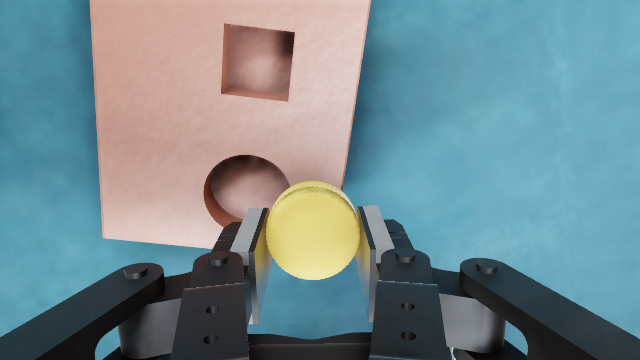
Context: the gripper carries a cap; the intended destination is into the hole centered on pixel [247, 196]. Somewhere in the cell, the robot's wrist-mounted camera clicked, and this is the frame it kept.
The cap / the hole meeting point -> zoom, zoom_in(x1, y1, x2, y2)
zoom_in(150, 0, 490, 340)
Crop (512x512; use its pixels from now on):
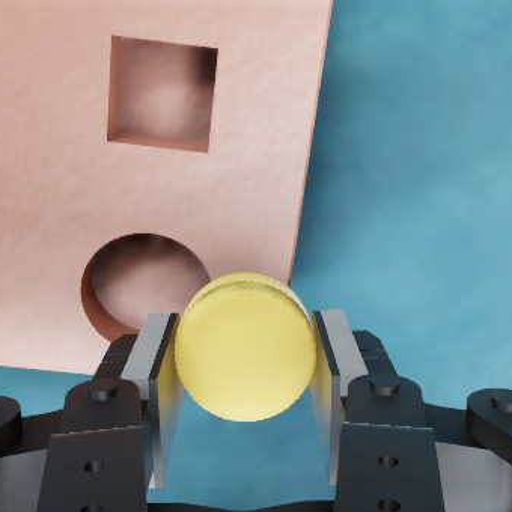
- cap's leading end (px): x=245, y=336
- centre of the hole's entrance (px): x=147, y=295
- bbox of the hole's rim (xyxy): [80, 233, 213, 354]
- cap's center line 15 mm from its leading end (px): x=245, y=348
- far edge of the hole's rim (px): x=139, y=353
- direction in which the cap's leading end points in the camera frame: [-0.01, -0.07, 1.00]
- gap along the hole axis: 7.1 mm
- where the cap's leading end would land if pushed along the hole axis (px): x=245, y=323
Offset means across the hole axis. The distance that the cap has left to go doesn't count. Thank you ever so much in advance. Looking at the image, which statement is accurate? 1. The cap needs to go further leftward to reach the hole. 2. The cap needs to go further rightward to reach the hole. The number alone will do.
1
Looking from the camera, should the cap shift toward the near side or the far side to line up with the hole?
Near side
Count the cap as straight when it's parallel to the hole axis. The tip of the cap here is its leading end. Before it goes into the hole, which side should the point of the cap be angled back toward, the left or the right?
It should be angled back toward the left.
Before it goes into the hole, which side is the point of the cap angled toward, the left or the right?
It's angled toward the right.
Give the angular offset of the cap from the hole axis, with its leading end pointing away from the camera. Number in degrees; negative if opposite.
17
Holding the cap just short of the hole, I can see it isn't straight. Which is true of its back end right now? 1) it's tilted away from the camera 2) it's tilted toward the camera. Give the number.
2
